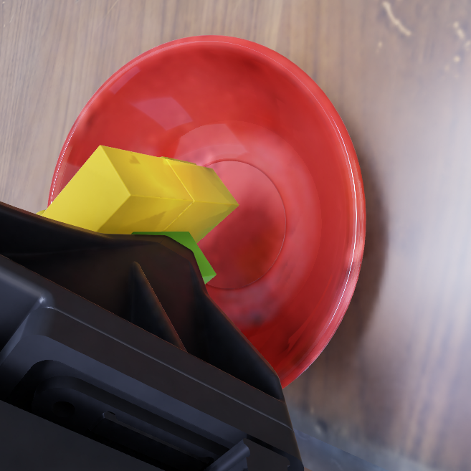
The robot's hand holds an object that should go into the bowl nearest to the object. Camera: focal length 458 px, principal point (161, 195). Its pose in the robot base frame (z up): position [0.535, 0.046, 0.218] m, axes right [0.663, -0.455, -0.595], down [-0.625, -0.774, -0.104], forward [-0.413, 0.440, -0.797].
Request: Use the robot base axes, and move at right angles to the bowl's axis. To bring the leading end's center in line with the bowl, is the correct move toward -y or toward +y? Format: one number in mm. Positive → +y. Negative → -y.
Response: 11

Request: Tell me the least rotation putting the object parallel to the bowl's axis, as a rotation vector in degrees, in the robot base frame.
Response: [-2, 2, 0]

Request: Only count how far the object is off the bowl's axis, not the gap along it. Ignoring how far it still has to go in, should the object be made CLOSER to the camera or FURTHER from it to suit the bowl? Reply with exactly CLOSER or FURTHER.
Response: FURTHER

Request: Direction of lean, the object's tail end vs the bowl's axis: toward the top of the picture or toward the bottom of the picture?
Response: down

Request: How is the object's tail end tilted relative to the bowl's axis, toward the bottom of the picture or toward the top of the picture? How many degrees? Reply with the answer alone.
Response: down, 3 deg

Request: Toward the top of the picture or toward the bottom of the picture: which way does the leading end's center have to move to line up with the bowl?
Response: up

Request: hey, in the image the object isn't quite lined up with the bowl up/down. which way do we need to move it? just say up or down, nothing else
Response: up

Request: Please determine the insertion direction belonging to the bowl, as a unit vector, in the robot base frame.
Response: [0.00, 0.00, -1.00]
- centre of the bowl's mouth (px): (165, 217)
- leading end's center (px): (173, 235)
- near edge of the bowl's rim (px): (349, 230)
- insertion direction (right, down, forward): [0.59, 0.10, 0.80]
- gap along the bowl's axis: 4 mm
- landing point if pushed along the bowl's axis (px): (178, 236)
